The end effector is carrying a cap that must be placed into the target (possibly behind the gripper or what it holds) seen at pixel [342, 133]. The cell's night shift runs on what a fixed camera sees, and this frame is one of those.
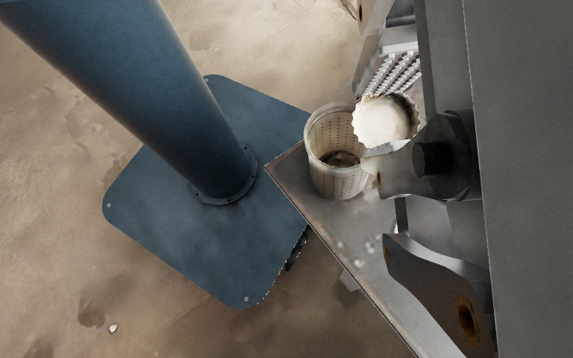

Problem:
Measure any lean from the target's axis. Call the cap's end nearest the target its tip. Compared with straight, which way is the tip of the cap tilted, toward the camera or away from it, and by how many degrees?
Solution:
Away from the camera, 23.3°

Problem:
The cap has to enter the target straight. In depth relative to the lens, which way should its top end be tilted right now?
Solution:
Away from the lens

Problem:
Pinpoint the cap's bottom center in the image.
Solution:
[382, 122]

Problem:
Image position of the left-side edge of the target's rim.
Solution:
[305, 127]

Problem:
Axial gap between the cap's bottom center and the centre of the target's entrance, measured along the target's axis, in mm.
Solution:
7.7 mm

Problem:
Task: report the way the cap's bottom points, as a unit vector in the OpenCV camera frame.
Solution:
[0.11, -0.04, 0.99]

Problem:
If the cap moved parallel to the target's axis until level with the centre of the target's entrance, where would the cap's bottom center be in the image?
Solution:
[380, 131]

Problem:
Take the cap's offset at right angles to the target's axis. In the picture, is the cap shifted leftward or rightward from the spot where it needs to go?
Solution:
It's shifted rightward.

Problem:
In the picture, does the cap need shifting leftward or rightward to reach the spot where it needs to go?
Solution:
It needs shifting leftward.

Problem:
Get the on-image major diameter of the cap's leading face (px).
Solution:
57 px

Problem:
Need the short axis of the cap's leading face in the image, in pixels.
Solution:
55 px

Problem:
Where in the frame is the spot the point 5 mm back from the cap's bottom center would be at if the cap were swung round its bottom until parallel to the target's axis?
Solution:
[384, 116]

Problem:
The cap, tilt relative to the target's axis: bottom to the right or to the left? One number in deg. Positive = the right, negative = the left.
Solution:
-6.0

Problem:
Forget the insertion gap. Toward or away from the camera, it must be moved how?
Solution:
Toward the camera

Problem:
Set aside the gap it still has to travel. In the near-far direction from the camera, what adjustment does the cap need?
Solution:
Move it nearer the camera.

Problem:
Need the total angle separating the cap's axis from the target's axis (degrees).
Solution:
24.0°

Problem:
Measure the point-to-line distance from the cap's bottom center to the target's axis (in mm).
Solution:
17.9 mm
